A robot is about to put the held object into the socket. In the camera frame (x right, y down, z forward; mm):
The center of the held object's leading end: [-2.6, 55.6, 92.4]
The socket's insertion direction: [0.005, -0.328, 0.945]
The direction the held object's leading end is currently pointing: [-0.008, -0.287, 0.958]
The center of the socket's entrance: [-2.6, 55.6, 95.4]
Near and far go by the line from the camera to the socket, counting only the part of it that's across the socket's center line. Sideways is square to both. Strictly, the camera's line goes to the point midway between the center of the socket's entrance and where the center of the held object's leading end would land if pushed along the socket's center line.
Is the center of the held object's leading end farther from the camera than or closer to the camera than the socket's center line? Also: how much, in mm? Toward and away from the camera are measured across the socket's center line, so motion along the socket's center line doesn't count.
1.0 mm closer
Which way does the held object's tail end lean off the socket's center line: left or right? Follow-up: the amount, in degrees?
1° right
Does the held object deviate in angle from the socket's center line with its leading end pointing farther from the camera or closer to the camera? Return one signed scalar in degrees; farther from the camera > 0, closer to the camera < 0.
2
